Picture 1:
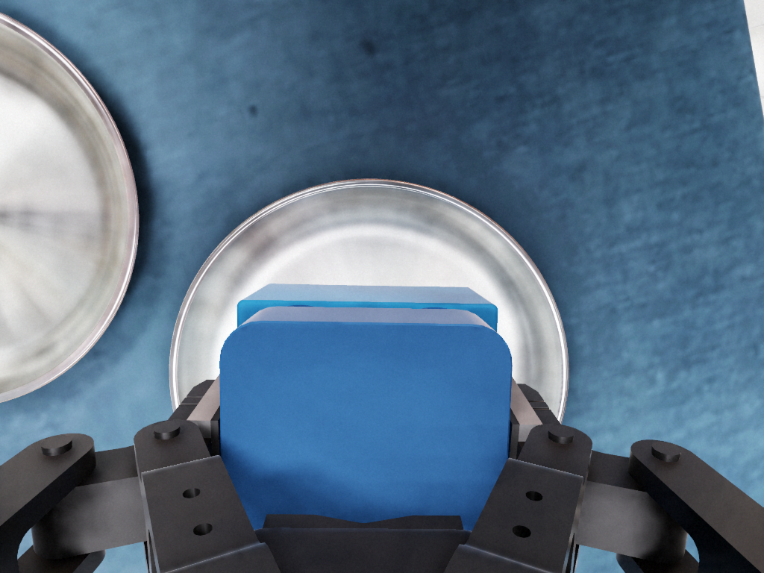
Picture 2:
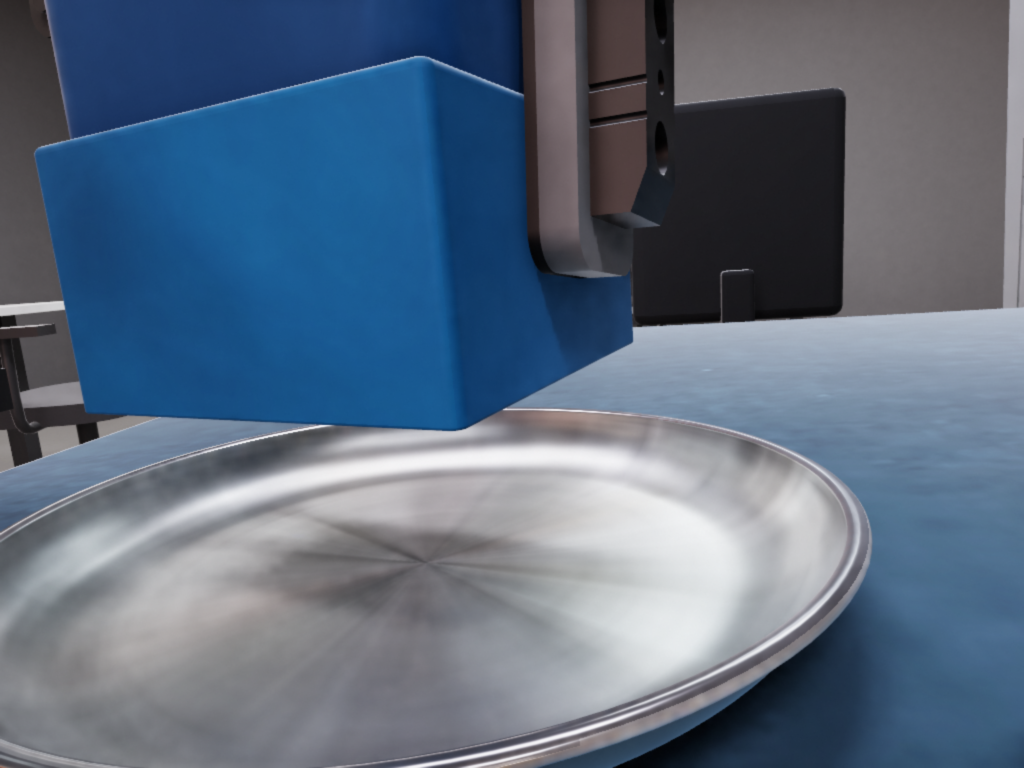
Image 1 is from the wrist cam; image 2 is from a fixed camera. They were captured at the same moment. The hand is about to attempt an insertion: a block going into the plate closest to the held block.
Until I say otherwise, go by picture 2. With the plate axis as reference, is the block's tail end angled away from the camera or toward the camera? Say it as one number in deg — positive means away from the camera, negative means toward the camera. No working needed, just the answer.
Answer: -0.4
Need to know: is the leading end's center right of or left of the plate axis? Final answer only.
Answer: left
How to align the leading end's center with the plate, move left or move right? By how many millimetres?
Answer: 2.6 mm right
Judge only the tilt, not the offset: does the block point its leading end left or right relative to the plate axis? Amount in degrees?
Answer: 0.7° right
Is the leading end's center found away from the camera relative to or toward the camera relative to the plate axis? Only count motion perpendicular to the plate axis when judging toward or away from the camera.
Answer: toward
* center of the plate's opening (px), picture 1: (370, 382)
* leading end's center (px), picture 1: (367, 385)
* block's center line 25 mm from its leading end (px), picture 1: (366, 413)
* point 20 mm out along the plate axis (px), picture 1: (370, 401)
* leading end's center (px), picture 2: (391, 373)
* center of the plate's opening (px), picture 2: (419, 493)
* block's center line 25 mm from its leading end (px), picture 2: (373, 214)
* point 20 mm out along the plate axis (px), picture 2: (408, 380)
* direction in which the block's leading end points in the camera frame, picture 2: [0.08, 0.98, 0.18]
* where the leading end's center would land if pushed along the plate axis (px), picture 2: (404, 505)
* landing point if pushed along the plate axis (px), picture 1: (368, 365)
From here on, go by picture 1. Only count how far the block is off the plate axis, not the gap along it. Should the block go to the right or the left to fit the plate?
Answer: It should go to the right.
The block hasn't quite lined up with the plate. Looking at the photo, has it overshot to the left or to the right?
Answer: It has overshot to the left.
